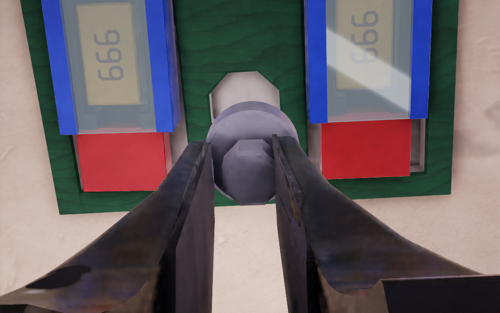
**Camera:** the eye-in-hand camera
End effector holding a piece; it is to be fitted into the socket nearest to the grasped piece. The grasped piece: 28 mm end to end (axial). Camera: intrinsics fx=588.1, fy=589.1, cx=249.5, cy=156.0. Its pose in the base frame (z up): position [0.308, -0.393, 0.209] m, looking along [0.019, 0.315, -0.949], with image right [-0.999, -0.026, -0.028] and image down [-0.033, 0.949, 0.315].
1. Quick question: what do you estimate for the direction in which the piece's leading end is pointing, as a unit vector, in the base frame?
[0.02, 0.01, -1.00]

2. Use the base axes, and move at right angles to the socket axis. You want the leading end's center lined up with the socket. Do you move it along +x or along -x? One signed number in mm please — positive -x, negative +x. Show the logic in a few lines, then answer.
Move right ≈ -5.1 mm, along [-1.00, -0.03, 0.00]
Move down in the image ≈ 8.1 mm, along [-0.03, 1.00, 0.00]
x: -5.1 × -1.0 + 8.1 × -0.03 = 4.9 mm
Answer: -4.9

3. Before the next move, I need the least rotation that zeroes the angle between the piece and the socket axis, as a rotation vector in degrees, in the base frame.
[0, 1, 0]

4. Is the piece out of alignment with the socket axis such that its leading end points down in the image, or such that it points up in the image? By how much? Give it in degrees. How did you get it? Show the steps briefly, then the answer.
Leading end at [252, 145]
20 mm back along its center line: [251, 168]
If it were straight, that would be at [250, 169]
The difference has a component of 0.4 px up in the image
At about 3.77 px/mm, that's 0.4 / 3.77 = 0.1 mm
Its back end leans asin(0.1 / 20) = 0° that way
Answer: 0°

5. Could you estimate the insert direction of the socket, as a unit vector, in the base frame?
[0.00, 0.00, -1.00]

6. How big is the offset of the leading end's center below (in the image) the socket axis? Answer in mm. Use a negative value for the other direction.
-8.1

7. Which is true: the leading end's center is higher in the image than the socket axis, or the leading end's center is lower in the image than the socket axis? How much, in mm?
8.1 mm higher

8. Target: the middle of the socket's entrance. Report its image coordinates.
[244, 107]

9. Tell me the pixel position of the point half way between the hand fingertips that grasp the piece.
[248, 130]

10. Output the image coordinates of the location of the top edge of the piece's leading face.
[252, 100]

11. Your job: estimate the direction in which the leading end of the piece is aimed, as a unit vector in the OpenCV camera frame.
[0.01, -0.31, 0.95]

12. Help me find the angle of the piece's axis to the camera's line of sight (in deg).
17

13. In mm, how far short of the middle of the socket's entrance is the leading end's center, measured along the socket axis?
Can't tell exactly when looking along the axis: roughly 66 to 92 mm. A look from the side would settle it.

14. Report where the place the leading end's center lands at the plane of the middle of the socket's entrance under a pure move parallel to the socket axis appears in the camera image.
[257, 88]
